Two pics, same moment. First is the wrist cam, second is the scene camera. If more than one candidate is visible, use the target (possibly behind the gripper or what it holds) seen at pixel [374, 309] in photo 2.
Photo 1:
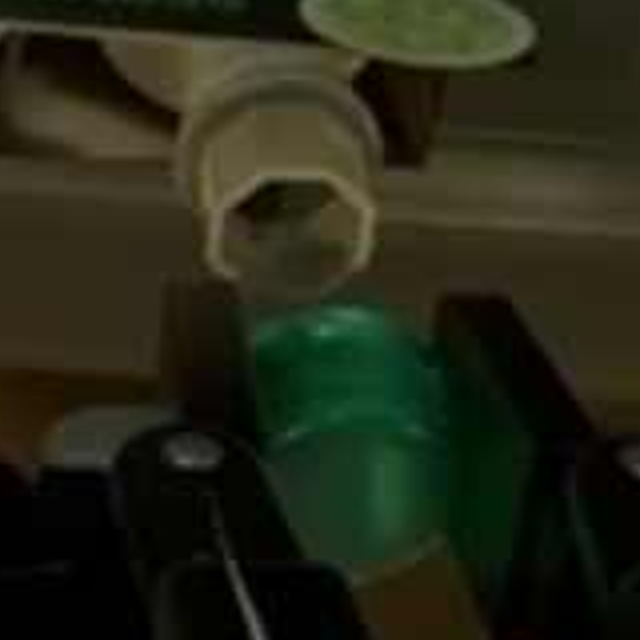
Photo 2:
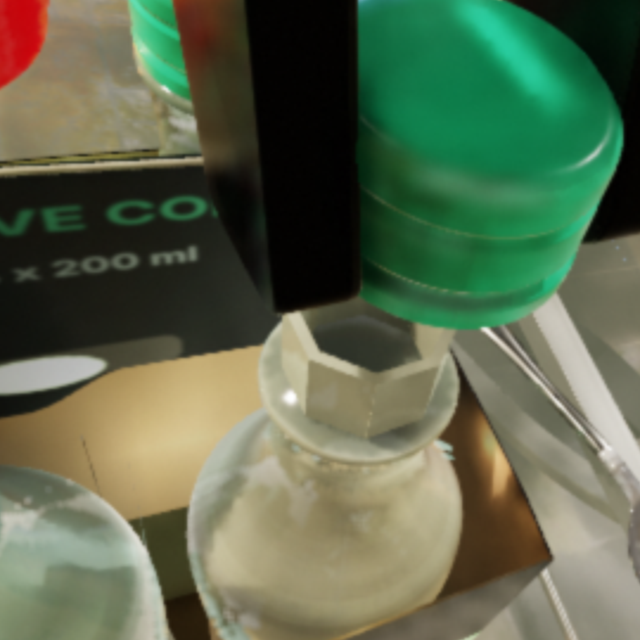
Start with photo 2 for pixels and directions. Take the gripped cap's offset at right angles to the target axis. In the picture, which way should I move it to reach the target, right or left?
left
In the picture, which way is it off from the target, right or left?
right
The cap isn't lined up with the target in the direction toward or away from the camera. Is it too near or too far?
Too near
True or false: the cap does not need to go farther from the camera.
False
